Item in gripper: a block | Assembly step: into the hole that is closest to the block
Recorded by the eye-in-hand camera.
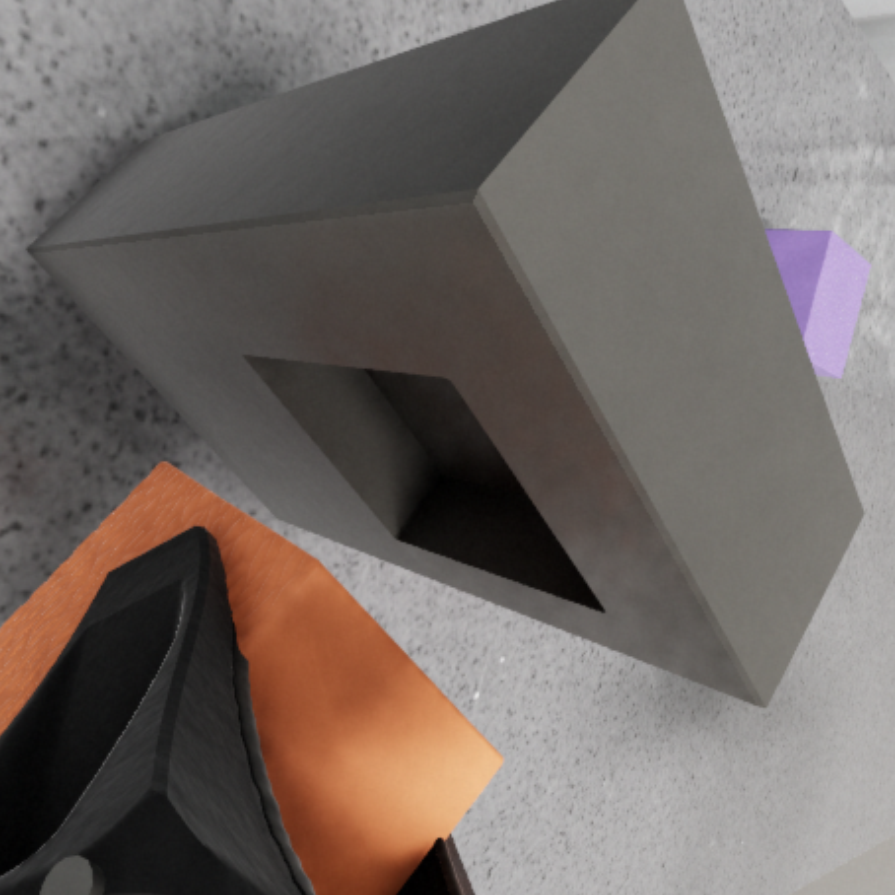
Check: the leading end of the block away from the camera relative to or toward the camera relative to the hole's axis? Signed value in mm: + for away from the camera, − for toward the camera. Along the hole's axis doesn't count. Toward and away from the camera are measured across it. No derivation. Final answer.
-0.2
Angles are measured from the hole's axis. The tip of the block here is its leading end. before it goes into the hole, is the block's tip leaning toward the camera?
yes
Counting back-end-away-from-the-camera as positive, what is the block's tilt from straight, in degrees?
4.8 degrees
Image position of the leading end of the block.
(326, 601)
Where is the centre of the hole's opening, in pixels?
(415, 478)
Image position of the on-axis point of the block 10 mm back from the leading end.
(291, 642)
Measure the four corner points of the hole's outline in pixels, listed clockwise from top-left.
(241, 354), (449, 378), (607, 614), (395, 539)
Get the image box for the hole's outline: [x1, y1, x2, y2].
[241, 354, 607, 614]
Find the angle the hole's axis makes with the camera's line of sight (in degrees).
70.0
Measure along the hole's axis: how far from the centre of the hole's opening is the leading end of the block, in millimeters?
30.8 mm
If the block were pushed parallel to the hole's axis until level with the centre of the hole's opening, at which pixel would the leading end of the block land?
(417, 479)
